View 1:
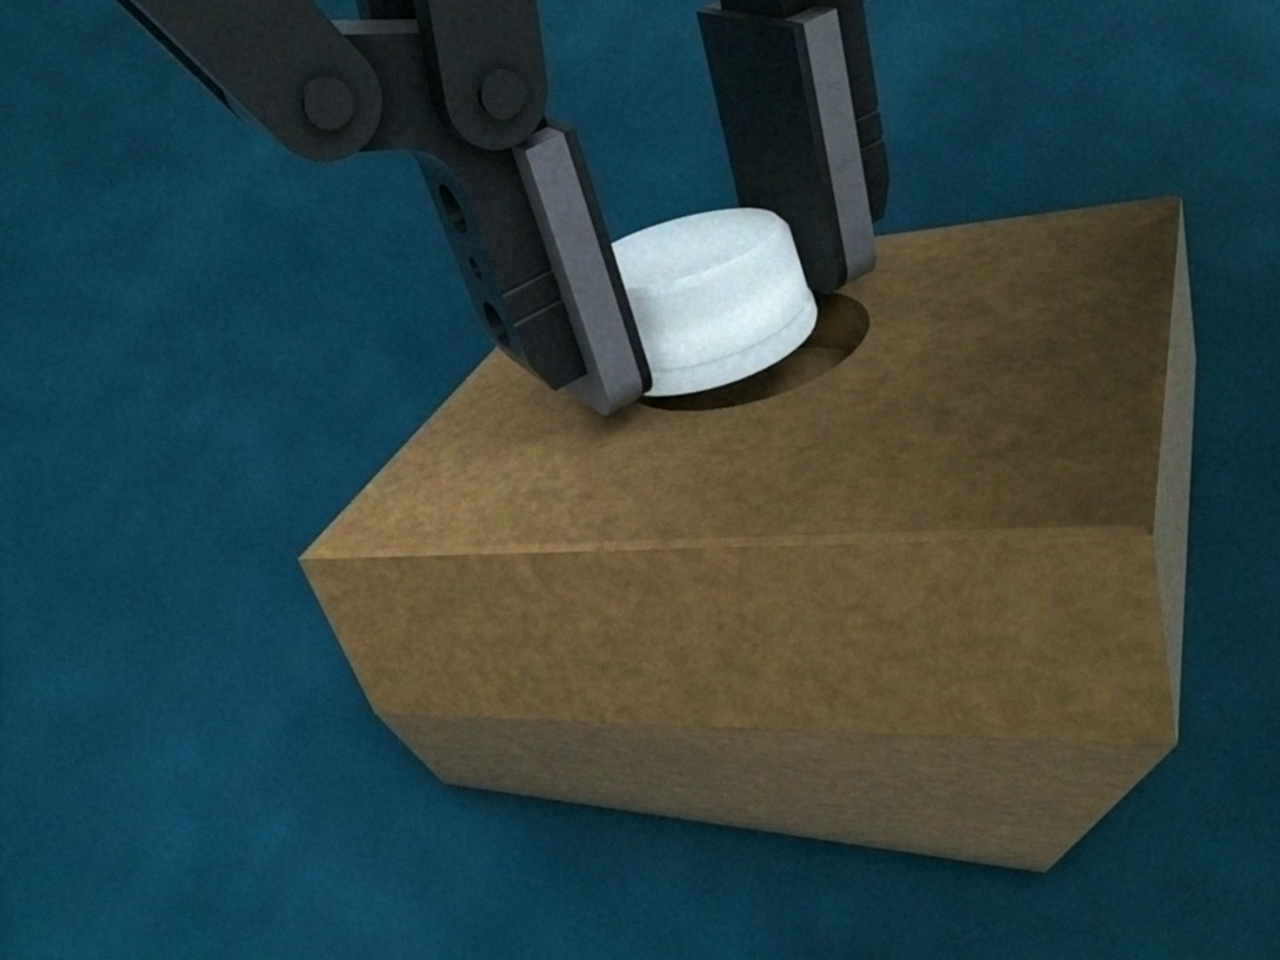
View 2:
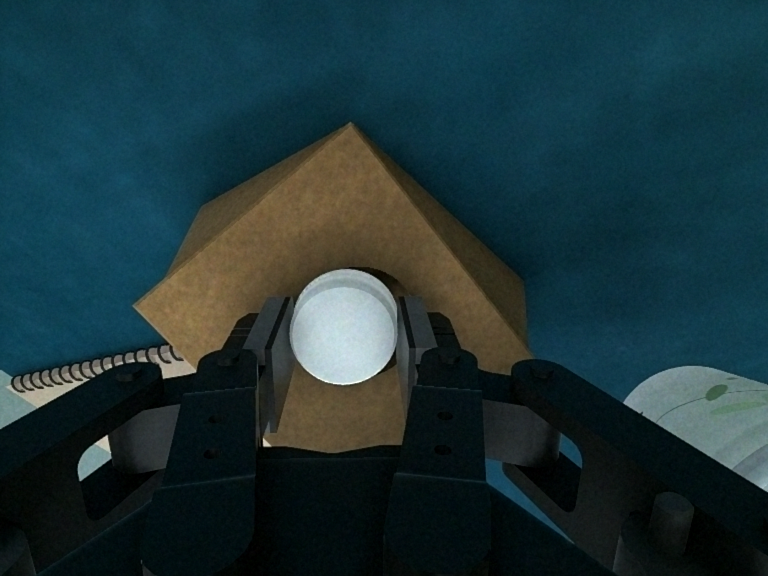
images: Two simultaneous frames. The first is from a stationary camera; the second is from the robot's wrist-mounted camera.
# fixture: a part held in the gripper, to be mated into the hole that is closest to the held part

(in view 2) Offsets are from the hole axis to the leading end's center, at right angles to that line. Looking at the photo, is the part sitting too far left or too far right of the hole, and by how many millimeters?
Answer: Too far left, 3.8 mm
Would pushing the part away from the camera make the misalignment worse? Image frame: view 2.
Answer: No
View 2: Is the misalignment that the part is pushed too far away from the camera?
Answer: No
